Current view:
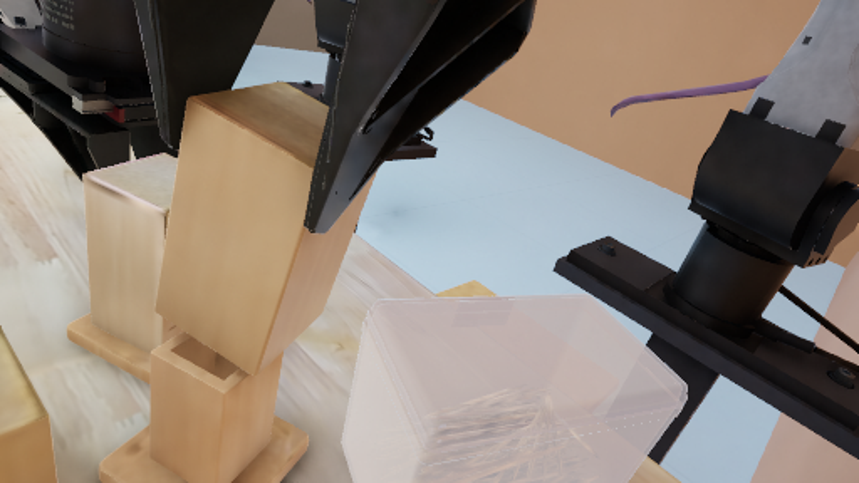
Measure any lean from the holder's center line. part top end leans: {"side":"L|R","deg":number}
{"side":"R","deg":6}
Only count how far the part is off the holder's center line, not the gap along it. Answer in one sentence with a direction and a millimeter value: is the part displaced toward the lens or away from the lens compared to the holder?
It is displaced 12 mm away from the lens.
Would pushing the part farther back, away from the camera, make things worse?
Yes
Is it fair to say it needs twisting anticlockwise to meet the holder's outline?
No
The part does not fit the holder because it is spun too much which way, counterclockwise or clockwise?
counterclockwise
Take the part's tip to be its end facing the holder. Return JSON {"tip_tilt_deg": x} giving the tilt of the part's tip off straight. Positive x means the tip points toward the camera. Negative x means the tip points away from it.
{"tip_tilt_deg": -7}
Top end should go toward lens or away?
away
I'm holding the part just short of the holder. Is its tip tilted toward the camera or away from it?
Away from the camera.
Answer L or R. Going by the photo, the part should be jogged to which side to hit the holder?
L
